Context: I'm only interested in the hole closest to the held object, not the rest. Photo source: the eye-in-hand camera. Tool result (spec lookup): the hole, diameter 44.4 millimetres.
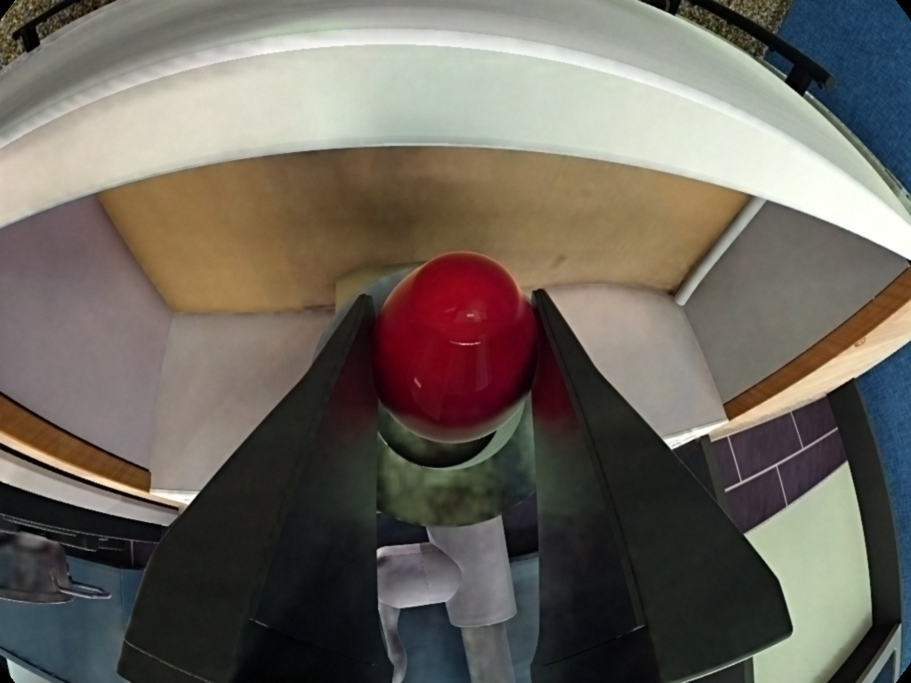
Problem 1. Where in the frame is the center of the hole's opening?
[446, 387]
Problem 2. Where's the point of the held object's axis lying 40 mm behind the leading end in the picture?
[467, 287]
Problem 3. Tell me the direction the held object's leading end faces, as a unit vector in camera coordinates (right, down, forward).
[-0.08, 0.40, 0.91]
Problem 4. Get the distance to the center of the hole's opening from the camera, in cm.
10.4 cm
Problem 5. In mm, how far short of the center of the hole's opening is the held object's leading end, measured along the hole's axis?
Hard to tell when looking along the axis: about 0 to 11 mm. A side view would settle it.
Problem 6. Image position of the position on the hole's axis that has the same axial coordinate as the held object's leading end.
[448, 383]
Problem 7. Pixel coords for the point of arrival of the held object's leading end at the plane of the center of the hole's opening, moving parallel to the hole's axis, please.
[448, 372]
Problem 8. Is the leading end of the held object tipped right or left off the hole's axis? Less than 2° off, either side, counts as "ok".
right
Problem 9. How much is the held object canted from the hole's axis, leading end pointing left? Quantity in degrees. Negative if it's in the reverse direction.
-3
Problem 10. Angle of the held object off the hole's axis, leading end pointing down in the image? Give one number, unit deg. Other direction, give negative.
6
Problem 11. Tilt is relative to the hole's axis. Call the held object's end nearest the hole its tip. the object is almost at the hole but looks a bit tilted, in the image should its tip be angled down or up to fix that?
its tip should be angled up.
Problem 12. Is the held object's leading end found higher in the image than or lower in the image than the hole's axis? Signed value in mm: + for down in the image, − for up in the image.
-4
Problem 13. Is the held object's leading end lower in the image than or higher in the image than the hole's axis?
higher
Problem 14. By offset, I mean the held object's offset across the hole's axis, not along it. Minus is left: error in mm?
1 mm
